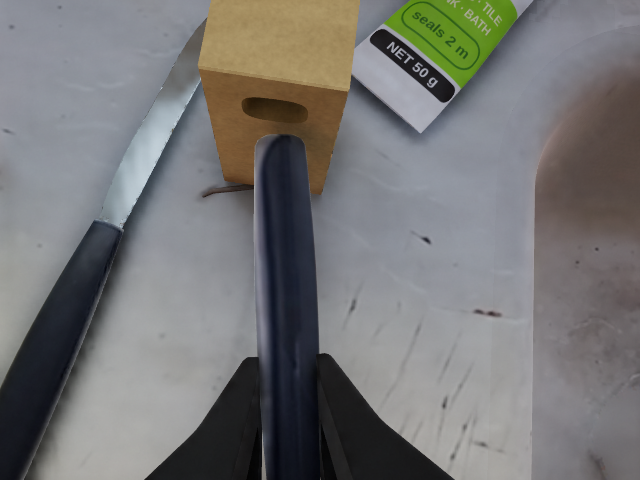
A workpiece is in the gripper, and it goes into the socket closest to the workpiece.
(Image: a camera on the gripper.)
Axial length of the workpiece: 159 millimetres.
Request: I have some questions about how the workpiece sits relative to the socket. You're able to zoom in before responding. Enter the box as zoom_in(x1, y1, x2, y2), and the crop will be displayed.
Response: zoom_in(110, 10, 460, 360)
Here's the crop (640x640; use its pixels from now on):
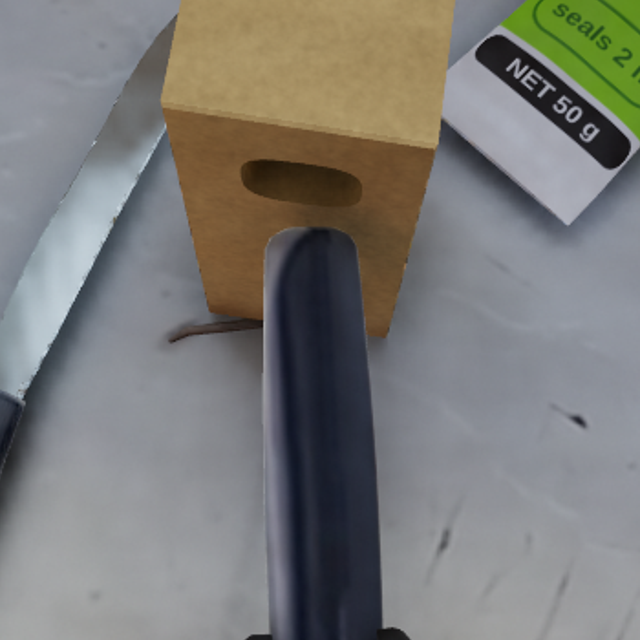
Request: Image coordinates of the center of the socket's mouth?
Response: [301, 184]
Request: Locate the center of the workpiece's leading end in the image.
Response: [310, 230]
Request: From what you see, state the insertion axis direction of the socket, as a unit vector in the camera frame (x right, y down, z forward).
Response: [0.12, -0.96, 0.26]
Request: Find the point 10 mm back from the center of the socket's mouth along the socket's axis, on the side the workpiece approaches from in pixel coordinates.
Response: [290, 254]
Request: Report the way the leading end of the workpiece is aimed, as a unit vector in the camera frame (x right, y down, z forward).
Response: [-0.05, -0.97, 0.24]
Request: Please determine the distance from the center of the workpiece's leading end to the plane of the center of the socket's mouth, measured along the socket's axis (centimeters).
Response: 0.4 cm
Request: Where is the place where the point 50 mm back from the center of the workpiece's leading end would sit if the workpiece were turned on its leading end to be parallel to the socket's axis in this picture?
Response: [253, 607]
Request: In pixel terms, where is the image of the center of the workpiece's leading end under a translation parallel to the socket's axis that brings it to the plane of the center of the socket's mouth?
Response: [314, 202]
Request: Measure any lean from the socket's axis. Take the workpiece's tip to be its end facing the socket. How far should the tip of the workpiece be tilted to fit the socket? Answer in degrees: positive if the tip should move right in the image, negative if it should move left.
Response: +10°
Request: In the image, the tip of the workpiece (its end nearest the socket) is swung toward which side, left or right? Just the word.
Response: left
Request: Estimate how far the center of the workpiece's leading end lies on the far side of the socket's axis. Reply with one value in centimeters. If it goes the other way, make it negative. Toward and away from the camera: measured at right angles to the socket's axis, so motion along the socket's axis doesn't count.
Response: 0.4
